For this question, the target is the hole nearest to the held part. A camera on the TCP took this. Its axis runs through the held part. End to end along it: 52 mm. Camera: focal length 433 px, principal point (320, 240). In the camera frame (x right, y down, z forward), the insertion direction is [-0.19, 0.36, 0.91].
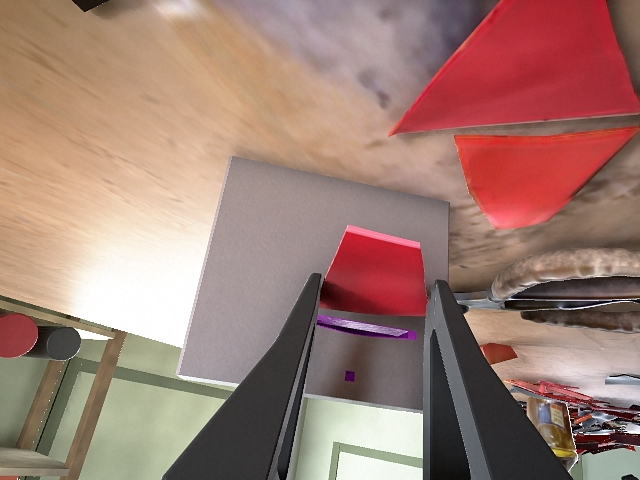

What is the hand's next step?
Swing the held part's back end 13.3° right and 11.6° toward the bottom of the picture, pivoting on its leading end. Shift the held part 0.3 cm left and 0.4 cm toward the bottom of the picture. Then guide it straight in.
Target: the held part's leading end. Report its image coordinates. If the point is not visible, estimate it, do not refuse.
(370, 311)
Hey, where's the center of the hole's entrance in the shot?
(354, 327)
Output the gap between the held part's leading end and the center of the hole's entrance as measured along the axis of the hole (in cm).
1.2
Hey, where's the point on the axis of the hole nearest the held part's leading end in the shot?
(363, 321)
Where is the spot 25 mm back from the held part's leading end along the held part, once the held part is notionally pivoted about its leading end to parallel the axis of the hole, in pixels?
(394, 295)
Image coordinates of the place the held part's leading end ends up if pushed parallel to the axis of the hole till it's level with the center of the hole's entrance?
(361, 318)
